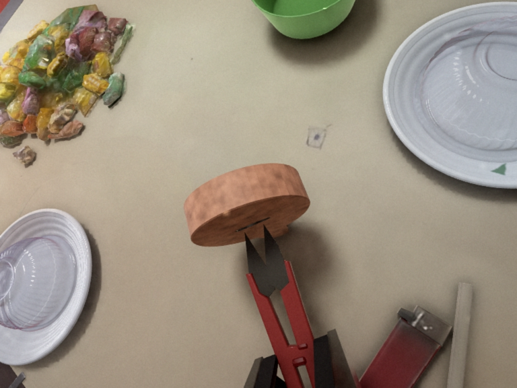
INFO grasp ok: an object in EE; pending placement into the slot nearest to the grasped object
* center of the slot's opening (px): (252, 224)
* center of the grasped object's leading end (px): (254, 228)
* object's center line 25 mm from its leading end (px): (268, 271)
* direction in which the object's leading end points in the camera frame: [-0.32, -0.88, 0.34]
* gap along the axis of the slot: 1.5 mm
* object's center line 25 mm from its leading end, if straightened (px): (268, 271)
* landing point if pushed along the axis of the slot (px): (253, 225)
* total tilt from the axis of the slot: 1°
